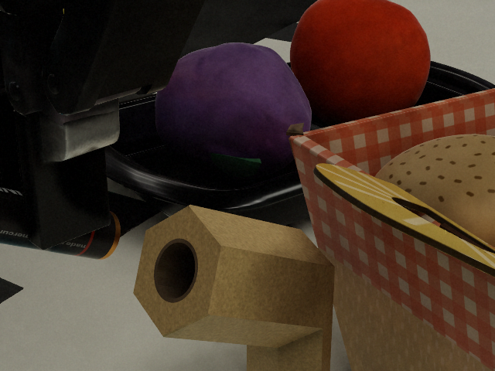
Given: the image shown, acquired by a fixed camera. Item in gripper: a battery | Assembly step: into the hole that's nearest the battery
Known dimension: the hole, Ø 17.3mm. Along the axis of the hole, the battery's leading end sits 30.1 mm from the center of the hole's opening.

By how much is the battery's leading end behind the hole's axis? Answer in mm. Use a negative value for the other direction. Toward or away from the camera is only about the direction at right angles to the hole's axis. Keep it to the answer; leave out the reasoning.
-2
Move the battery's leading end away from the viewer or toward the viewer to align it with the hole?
Away
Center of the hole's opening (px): (175, 270)
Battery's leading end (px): (106, 235)
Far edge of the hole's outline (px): (157, 267)
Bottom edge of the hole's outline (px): (170, 298)
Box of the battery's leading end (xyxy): [90, 210, 122, 260]
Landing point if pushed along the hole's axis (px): (183, 249)
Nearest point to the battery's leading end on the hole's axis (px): (97, 258)
